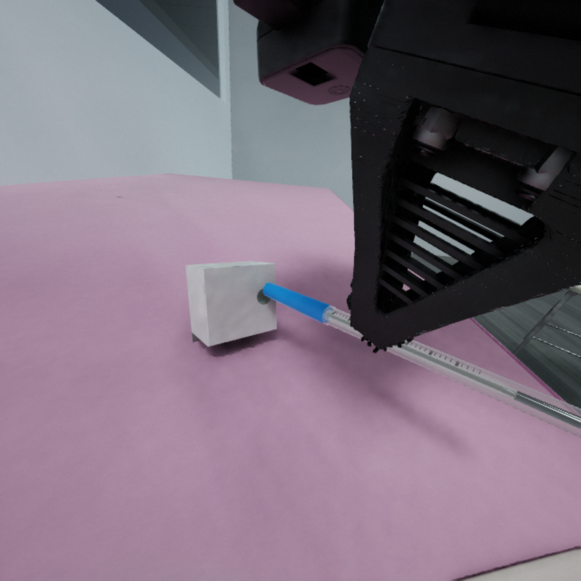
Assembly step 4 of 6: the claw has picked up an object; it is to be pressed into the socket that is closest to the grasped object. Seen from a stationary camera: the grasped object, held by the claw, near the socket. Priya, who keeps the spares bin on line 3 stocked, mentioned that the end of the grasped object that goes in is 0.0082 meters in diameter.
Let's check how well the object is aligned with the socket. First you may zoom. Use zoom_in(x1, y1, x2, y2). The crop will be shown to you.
zoom_in(210, 240, 310, 340)
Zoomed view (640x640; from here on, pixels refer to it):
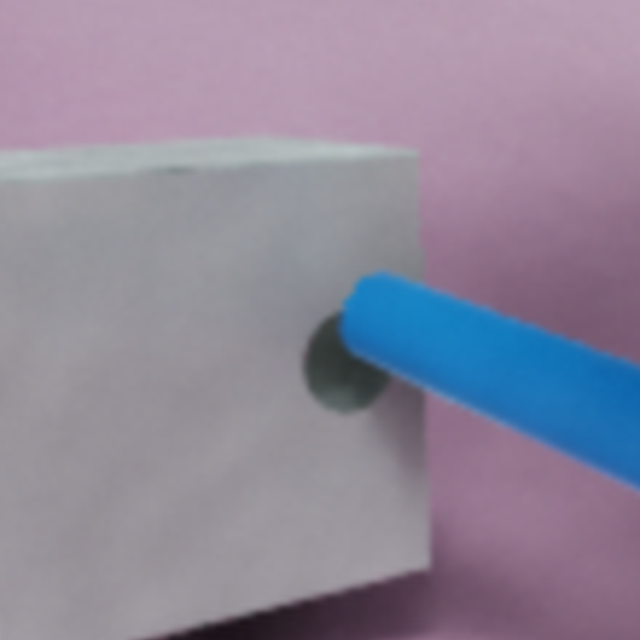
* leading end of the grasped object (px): (368, 312)
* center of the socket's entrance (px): (349, 361)
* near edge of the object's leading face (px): (337, 304)
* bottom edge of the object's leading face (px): (353, 354)
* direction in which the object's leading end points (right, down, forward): [-0.73, -0.29, 0.62]
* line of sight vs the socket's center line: 33.0°
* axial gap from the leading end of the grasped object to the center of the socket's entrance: 2.4 mm
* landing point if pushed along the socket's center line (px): (354, 308)
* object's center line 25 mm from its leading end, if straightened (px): (546, 356)

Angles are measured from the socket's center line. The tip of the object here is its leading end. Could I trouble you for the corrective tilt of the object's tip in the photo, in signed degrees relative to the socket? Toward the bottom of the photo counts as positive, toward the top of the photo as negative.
+6.2°

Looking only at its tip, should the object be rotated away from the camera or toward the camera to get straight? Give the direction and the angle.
Away from the camera, 13.2°

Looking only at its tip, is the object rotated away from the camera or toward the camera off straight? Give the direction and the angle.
Toward the camera, 13.2°
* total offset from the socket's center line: 4.8 mm
